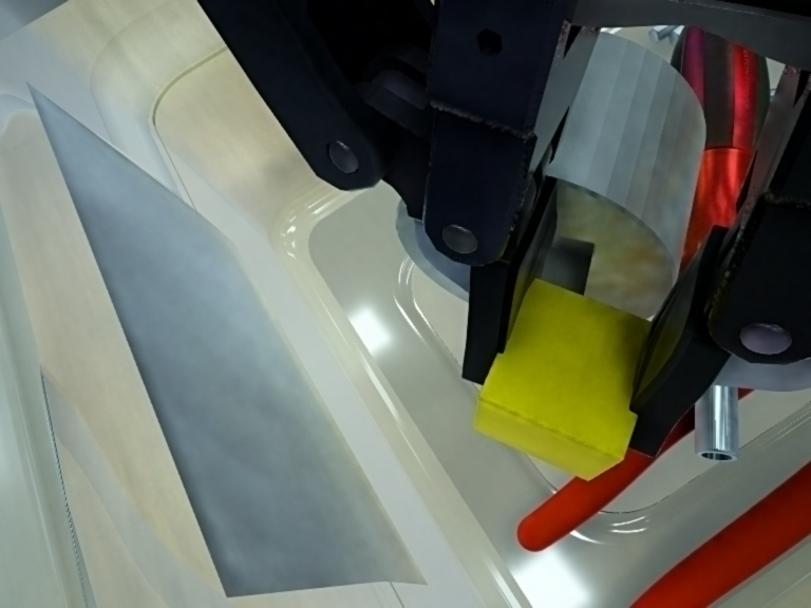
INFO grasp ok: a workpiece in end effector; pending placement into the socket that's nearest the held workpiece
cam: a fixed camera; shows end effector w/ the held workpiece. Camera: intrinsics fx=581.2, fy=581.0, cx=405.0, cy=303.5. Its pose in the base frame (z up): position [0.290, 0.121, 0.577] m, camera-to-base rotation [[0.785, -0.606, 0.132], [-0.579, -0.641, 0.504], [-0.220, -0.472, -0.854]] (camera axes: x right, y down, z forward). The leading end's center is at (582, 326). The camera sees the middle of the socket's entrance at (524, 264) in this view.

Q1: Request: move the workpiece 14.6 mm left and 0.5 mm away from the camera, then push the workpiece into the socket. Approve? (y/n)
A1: No. Swing the workpiece's back end 5° right, pivoting on its leading end. Twist it 7° counterclockwise, as seen from its back end. Then make that move, and guide it straight in.

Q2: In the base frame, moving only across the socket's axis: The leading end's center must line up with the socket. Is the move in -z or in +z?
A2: +z

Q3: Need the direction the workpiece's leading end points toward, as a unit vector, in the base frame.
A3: [0.89, 0.46, 0.01]

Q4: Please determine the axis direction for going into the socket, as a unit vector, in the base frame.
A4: [0.84, 0.54, 0.00]

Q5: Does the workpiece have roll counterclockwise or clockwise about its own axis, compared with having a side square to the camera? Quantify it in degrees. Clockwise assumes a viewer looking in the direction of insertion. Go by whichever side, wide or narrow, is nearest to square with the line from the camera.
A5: Clockwise, 3°

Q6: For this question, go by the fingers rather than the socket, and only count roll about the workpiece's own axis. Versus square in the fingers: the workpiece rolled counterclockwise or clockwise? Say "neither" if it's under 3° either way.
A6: Clockwise

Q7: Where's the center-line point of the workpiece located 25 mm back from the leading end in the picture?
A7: (537, 442)

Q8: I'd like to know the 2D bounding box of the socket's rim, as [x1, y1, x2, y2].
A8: [460, 215, 595, 308]

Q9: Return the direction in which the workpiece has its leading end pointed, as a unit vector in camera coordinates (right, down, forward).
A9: [0.43, -0.83, 0.34]

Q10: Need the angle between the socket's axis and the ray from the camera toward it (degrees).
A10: 60°

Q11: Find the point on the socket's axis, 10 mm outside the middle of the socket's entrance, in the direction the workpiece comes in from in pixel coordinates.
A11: (511, 305)

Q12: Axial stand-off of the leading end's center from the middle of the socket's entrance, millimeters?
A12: 10.5 mm

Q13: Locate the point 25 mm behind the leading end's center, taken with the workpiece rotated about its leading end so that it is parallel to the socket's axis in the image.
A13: (550, 446)

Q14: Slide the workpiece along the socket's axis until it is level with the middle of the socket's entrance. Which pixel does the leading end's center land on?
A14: (594, 282)

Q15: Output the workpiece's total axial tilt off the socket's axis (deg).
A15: 5°
